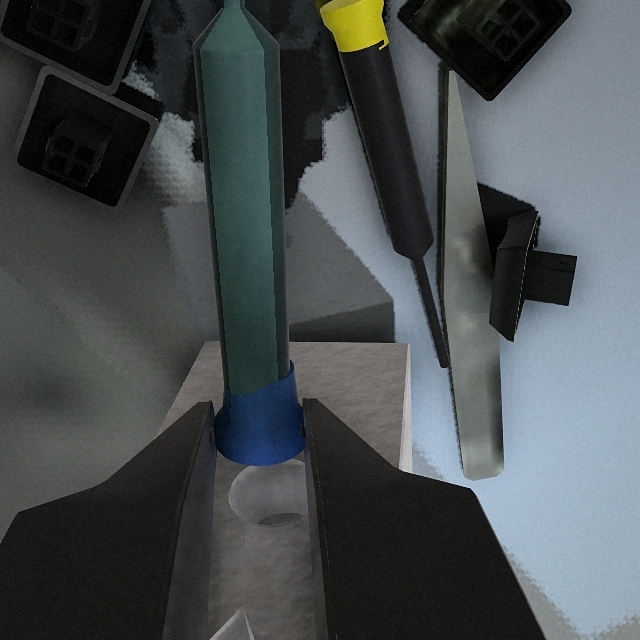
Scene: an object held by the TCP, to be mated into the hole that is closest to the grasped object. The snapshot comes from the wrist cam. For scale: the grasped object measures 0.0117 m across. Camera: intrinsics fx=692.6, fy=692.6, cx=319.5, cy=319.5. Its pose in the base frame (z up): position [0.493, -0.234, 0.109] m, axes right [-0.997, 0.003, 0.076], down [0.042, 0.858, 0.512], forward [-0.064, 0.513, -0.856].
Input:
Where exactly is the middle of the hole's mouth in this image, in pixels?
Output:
[274, 489]
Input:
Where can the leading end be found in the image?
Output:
[262, 440]
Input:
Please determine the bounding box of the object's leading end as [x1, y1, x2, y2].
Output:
[215, 412, 308, 472]
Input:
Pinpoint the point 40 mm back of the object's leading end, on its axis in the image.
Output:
[243, 115]
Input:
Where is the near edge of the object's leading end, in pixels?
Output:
[267, 472]
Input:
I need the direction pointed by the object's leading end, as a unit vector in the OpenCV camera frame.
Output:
[0.00, 0.87, 0.49]
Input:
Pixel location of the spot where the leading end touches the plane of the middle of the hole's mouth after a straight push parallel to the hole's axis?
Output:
[271, 498]
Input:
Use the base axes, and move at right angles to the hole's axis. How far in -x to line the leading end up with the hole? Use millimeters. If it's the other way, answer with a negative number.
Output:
0
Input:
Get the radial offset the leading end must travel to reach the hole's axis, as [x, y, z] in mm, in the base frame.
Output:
[-0.4, 0.0, -1.6]
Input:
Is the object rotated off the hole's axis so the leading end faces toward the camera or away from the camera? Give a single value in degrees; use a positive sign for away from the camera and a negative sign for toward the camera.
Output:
-1
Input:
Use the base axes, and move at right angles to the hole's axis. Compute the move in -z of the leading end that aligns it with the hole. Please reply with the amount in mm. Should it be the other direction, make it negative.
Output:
2
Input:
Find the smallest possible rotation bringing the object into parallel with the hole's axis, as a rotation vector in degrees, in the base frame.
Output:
[-1, 0, 5]
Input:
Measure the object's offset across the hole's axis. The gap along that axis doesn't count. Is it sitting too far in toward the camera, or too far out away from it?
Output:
Too far in toward the camera
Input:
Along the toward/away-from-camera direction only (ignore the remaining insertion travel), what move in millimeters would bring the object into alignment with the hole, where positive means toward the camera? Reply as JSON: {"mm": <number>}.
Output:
{"mm": -2}
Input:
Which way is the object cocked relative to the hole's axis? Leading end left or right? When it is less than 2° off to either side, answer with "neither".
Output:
left
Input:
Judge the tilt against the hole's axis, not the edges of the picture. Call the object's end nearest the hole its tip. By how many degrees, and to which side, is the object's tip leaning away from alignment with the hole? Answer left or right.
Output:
5 degrees, left
